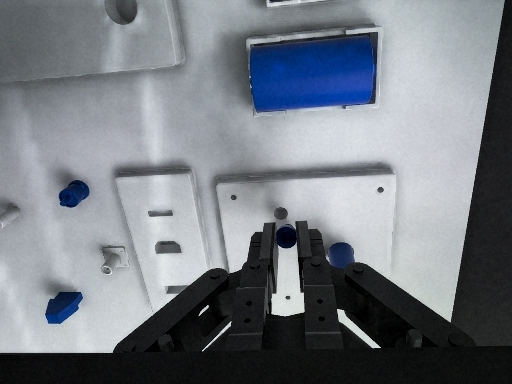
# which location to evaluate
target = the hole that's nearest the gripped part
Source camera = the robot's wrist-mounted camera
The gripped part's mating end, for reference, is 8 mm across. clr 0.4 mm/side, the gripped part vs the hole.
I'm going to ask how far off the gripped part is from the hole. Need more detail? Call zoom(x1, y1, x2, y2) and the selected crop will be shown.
zoom(260, 200, 360, 300)
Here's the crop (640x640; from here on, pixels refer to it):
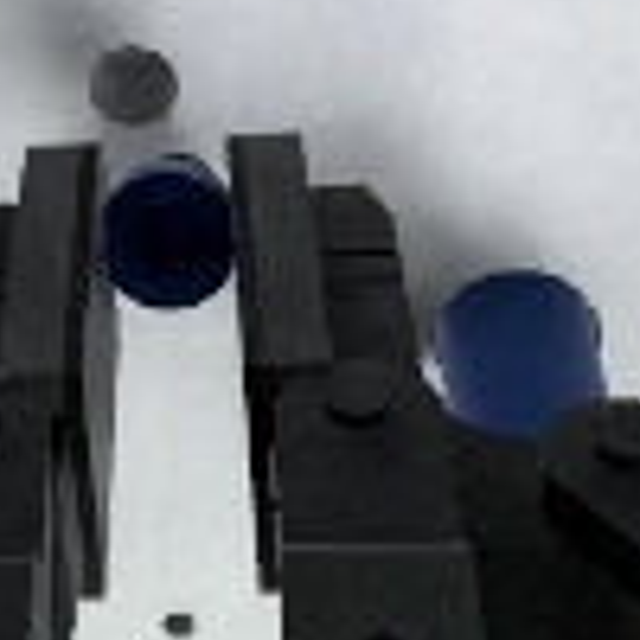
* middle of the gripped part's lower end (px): (179, 192)
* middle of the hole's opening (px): (132, 87)
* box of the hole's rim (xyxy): [87, 48, 176, 125]
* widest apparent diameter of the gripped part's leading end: 82 px
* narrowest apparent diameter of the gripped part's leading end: 79 px
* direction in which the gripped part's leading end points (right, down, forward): [0.12, -0.05, 0.99]
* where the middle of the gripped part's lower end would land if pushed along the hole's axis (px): (179, 162)

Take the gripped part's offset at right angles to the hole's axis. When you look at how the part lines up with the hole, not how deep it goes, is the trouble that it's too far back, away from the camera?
Yes

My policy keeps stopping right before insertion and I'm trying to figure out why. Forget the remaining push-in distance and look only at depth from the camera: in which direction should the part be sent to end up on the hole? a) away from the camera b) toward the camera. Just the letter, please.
b

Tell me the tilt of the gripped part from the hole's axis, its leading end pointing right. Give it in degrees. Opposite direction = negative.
2.2

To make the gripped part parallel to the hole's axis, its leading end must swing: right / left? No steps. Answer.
left

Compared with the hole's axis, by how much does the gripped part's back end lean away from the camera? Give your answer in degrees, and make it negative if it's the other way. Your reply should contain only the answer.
-23.2

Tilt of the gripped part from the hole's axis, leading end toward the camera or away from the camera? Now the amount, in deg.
23.2° away
